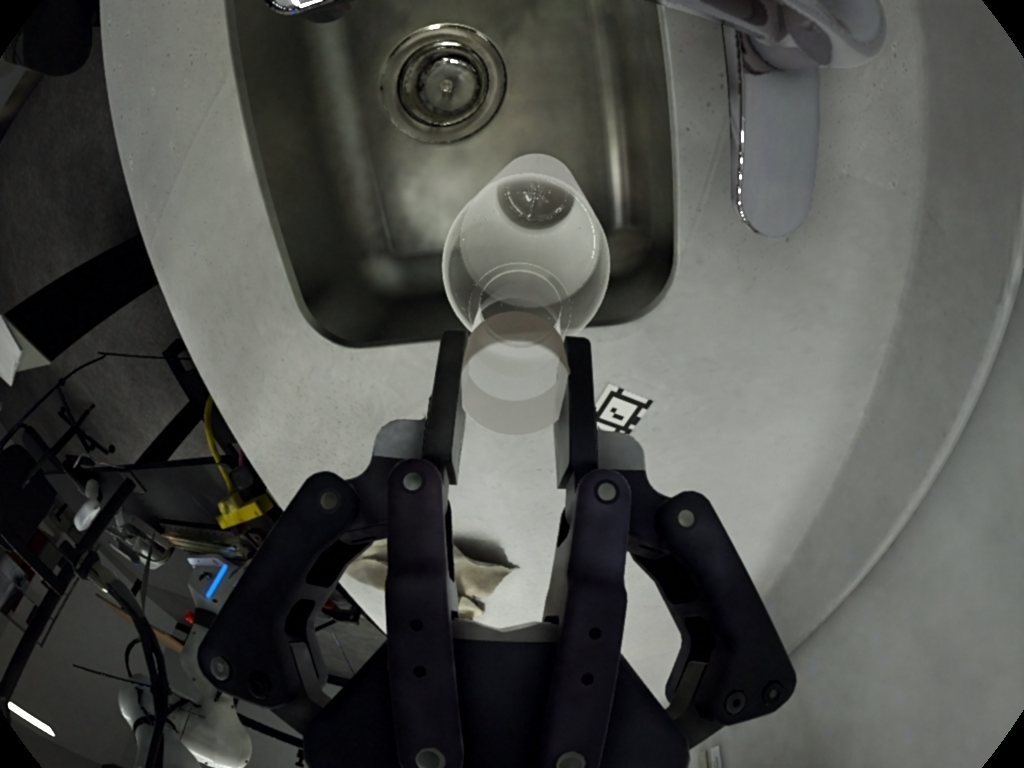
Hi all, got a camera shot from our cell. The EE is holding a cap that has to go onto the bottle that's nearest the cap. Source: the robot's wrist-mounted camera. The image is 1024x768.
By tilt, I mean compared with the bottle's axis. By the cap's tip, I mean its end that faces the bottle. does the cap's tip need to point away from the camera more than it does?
no
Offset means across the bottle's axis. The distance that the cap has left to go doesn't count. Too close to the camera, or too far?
Too far.
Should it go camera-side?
Yes.
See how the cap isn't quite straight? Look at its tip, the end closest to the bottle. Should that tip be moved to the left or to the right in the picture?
Right
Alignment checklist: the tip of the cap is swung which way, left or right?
left
